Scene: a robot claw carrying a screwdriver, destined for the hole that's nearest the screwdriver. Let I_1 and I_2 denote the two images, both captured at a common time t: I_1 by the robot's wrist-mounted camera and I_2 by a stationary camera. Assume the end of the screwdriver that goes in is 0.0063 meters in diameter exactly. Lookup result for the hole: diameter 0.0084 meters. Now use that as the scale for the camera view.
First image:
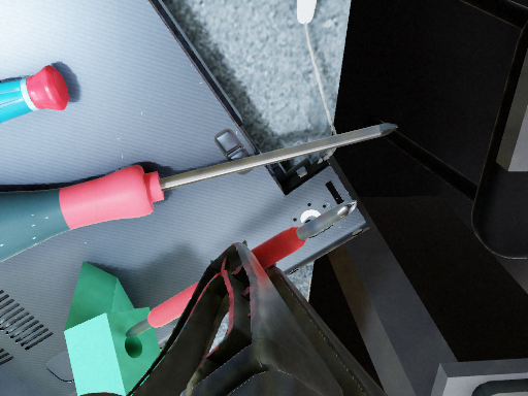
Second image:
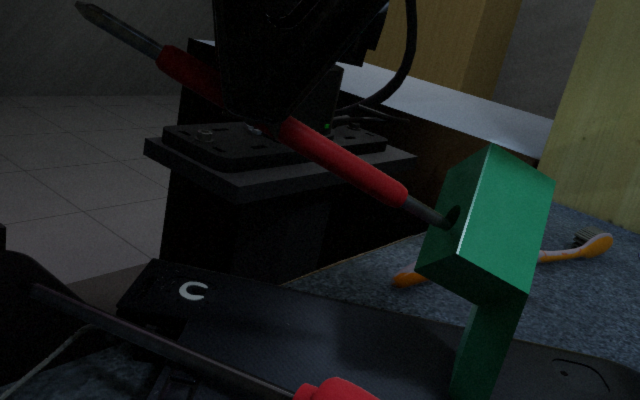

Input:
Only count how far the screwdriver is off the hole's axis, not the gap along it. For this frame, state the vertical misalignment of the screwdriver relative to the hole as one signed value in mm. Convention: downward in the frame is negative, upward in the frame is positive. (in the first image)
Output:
+4.6 mm
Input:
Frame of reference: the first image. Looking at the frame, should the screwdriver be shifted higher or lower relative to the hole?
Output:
Lower
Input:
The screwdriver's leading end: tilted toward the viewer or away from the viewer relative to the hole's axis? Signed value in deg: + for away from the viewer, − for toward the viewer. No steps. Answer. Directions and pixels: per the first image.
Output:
8.6
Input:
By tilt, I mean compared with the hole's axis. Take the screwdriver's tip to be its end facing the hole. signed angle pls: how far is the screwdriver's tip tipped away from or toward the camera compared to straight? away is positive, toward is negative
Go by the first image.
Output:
+8.6°
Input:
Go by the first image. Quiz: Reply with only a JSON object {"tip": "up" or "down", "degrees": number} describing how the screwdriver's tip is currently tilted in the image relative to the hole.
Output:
{"tip": "down", "degrees": 4.9}
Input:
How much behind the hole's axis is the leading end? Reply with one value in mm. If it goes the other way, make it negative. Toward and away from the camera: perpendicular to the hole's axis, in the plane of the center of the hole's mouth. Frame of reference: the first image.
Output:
-2.1
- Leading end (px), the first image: [127, 335]
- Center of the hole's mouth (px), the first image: [133, 346]
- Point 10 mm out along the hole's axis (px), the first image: [153, 338]
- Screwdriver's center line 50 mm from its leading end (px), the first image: [218, 282]
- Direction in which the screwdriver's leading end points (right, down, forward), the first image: [-0.69, 0.46, 0.56]
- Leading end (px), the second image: [448, 227]
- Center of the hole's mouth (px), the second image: [451, 218]
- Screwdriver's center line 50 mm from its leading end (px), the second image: [292, 133]
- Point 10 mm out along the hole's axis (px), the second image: [420, 201]
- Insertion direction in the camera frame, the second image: [0.86, 0.47, 0.18]
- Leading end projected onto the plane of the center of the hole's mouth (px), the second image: [452, 229]
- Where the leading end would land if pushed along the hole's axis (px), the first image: [125, 335]
